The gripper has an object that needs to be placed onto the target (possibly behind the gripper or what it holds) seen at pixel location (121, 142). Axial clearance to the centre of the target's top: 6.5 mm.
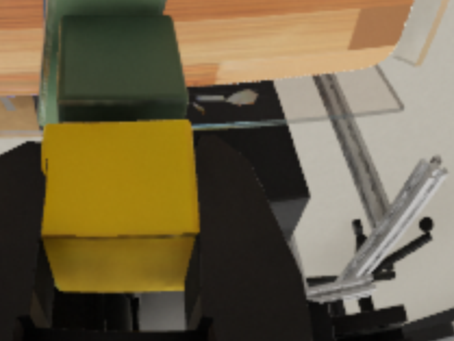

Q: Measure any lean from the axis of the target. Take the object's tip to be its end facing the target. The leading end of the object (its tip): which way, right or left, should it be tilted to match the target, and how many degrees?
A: Left, 4°

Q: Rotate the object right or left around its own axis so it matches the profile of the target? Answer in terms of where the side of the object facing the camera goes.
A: Right

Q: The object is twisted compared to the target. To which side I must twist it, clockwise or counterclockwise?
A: Clockwise

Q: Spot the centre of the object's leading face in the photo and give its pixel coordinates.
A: (122, 160)

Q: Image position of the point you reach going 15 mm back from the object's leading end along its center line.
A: (121, 219)

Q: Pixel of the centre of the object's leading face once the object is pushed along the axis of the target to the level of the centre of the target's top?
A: (120, 137)

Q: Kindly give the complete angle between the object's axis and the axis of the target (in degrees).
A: 4
